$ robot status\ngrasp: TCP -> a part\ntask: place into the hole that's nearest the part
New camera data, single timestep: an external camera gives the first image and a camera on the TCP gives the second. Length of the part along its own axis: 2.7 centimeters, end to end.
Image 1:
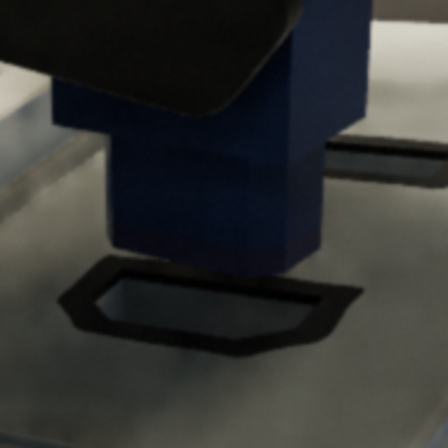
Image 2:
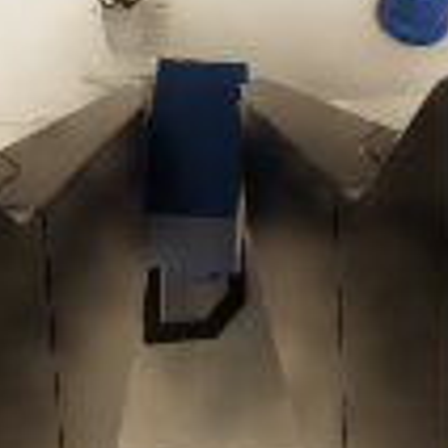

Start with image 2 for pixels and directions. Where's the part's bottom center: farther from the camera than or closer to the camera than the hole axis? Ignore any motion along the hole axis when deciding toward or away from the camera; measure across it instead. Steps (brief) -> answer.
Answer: Image 2: bottom at (203, 224), hole at (192, 253)
Image 1: bottom at (204, 245), hole at (196, 304)
Let g be the gap along the axis, d the offset away from image 2's camera, and s the offset to the right in image 2
s ≈ 2.0 mm
In image 2 it looks 3.6 mm out along the axis: 0.35 g + 0.94 d - 0.02 s = 3.6
In image 1 it looks 4.8 mm out along the axis: 0.91 g - 0.15 d - 0.39 s = 4.8
Solving: g = 6.4 mm, d = 1.5 mm
Answer: farther
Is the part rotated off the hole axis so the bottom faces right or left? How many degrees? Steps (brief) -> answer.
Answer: Bottom at (203, 224)
20 mm back along its center line: (197, 158)
If it were straight, that would be at (198, 161)
The difference has a component of 0.8 px left
At about 7.78 px/mm, that's 0.8 / 7.78 = 0.1 mm
Its top leans asin(0.1 / 20) = 0° that way
Answer: 0°
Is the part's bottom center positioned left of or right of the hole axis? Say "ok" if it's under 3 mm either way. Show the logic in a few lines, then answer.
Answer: Bottom at (203, 224), hole at (192, 253)
Gap along the axis ≈ 6.4 mm
Pushed straight in, it lands at (204, 241)
Its miss has a component of 13.0 px right
Scale that way ≈ 6.65 px/mm
Offset = 13.0 / 6.65 = 2.0 mm
Answer: ok
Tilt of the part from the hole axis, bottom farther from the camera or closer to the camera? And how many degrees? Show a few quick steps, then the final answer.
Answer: If it were straight, the part would be seen about 22° from end-on
It's seen about 23° from end-on
Its top leans 23 - 22 = 1° farther from the camera, so its bottom points closer to the camera
Answer: 1° closer
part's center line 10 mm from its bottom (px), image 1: (205, 126)
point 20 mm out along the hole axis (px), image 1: (192, 72)
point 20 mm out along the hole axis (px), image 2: (186, 196)
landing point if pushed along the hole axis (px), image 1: (205, 316)
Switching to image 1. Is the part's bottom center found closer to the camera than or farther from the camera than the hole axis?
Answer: closer
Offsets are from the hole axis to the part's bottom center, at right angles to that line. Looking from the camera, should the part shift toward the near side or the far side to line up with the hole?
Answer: Far side
